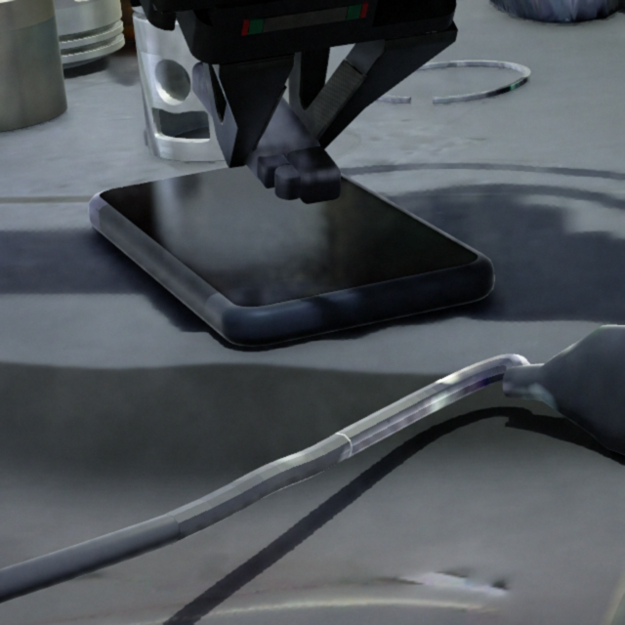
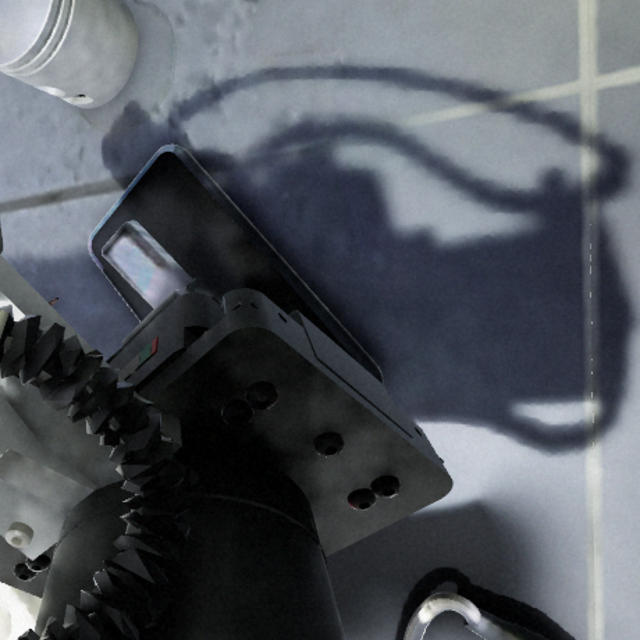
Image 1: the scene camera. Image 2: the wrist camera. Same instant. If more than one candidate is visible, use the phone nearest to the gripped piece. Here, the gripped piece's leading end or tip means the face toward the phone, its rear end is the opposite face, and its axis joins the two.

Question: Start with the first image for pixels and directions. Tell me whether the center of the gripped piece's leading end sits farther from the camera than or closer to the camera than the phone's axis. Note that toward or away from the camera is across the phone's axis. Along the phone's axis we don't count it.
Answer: farther

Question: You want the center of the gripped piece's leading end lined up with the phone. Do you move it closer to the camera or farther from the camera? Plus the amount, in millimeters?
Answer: closer, 6.2 mm

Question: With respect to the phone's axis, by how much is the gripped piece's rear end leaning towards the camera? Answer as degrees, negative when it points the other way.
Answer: 14

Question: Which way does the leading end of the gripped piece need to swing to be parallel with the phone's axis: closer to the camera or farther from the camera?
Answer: closer

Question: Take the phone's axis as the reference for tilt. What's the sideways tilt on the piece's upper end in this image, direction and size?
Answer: Right, 5°

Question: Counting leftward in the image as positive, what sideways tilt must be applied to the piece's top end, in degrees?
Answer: 5°

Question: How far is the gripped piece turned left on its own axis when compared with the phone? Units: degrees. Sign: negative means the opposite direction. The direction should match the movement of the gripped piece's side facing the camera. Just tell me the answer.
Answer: 1
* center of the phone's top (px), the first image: x=275, y=223
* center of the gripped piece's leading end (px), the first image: x=263, y=145
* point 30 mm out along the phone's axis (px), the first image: x=264, y=122
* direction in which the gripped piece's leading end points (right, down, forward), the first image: [-0.01, 0.85, 0.52]
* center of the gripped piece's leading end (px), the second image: x=184, y=298
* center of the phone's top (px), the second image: x=211, y=305
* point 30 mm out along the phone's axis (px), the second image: x=182, y=312
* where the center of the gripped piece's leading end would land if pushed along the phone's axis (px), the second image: x=205, y=294
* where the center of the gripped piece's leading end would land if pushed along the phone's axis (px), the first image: x=271, y=217
